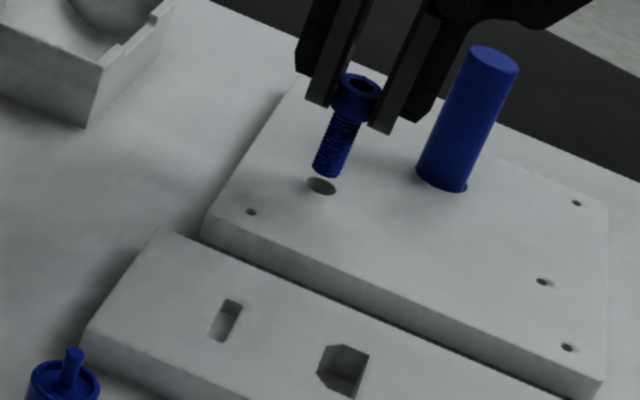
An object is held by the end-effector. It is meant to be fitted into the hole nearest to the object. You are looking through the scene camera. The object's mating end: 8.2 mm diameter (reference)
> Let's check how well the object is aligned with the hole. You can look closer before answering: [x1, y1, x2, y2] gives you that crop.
[210, 70, 370, 230]
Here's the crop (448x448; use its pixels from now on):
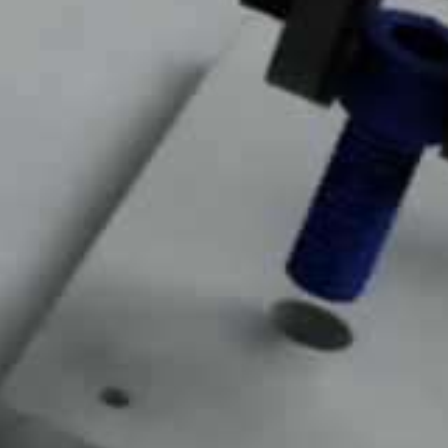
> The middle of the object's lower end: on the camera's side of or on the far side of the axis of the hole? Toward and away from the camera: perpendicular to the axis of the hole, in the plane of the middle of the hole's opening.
Camera's side
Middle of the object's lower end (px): (322, 281)
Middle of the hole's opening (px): (309, 324)
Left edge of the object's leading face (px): (284, 265)
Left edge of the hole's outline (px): (267, 307)
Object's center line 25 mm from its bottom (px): (412, 71)
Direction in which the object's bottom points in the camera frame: [-0.34, 0.80, 0.49]
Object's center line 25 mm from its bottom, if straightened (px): (410, 67)
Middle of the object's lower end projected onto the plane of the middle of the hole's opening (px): (303, 329)
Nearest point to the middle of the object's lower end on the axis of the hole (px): (329, 276)
